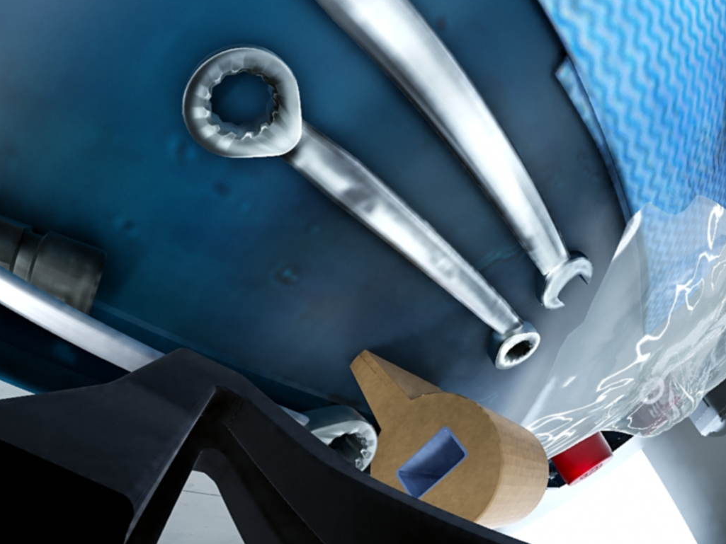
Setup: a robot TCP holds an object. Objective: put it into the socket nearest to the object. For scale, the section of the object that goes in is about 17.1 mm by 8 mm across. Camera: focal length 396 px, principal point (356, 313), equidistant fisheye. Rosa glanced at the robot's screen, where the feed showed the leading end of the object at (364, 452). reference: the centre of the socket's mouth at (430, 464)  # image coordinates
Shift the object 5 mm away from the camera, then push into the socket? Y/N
No. That move goes the wrong way. Swing the object's tail end 4° down in the image and 8° towards the camera, pivoting on its leading end. Roll it 16° clockwise, as seen from its tail end. Shift the object 5 mm towards the camera. Then slide it straight in.
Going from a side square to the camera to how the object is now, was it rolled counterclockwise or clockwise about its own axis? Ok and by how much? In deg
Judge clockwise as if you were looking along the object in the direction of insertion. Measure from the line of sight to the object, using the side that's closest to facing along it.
clockwise, 21°
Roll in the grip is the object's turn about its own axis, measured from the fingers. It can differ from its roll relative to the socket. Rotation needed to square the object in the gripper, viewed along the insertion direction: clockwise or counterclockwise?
Clockwise
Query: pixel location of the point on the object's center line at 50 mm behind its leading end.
(163, 378)
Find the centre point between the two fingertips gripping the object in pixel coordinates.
(205, 387)
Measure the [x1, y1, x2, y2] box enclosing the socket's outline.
[396, 427, 466, 500]
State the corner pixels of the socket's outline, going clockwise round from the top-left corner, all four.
(396, 472), (444, 427), (466, 455), (415, 500)
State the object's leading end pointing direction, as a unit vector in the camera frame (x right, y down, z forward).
[0.72, 0.44, 0.54]
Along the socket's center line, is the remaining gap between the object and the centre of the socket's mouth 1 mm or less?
no
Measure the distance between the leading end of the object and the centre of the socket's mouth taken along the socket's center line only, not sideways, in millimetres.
24 mm
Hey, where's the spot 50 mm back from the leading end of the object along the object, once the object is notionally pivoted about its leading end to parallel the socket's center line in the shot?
(168, 401)
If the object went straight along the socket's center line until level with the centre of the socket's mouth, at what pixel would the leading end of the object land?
(416, 462)
